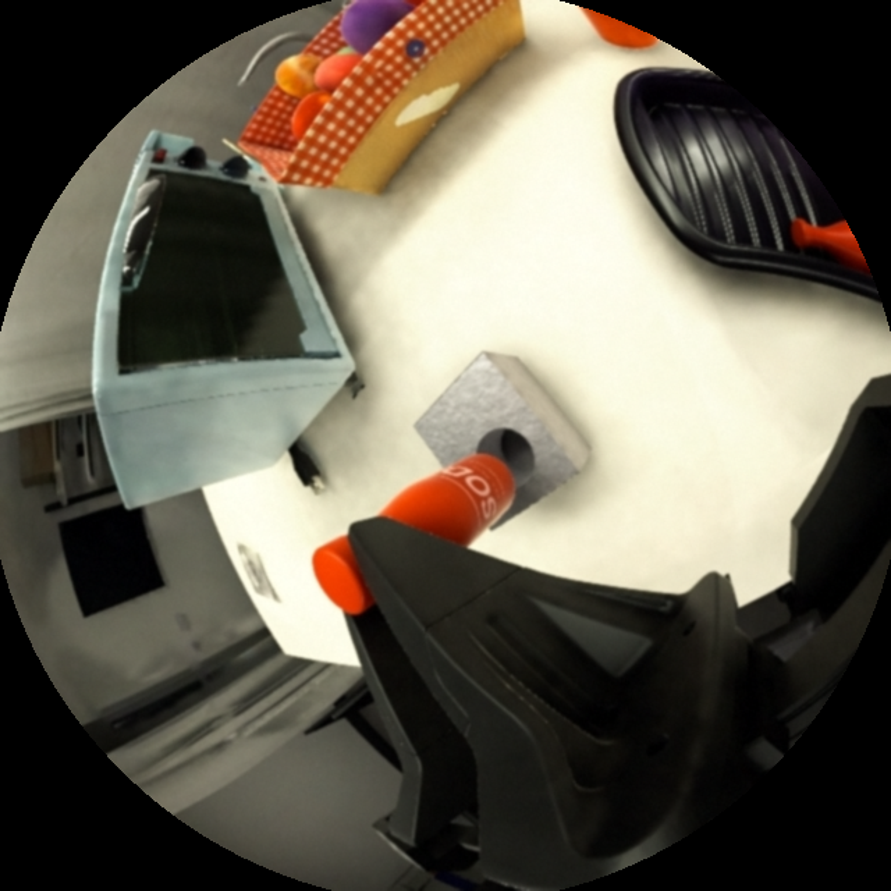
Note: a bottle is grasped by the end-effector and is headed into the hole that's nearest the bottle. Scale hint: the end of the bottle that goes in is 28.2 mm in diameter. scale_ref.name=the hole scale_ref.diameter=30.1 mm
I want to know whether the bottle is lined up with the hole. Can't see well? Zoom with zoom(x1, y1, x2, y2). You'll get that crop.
zoom(290, 290, 620, 620)
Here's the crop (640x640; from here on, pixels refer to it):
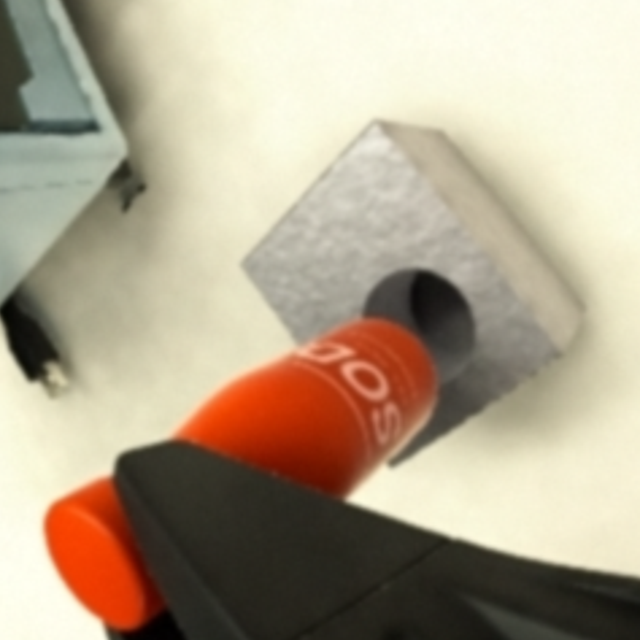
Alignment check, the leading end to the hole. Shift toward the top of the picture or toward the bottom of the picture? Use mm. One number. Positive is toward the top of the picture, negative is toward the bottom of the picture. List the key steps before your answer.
Leading end at [380, 379], hole at [416, 329]
Gap along the axis ≈ 20.3 mm
Pushed straight in, it lands at [415, 354]
Its miss has a component of 24.9 px toward the bottom of the picture
Scale that way ≈ 3.89 px/mm
Offset = 24.9 / 3.89 = 6.4 mm
Final answer: +6.4
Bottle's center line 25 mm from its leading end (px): [323, 420]
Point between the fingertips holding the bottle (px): [135, 514]
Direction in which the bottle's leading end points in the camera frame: [0.53, -0.20, 0.82]
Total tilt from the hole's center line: 1 deg
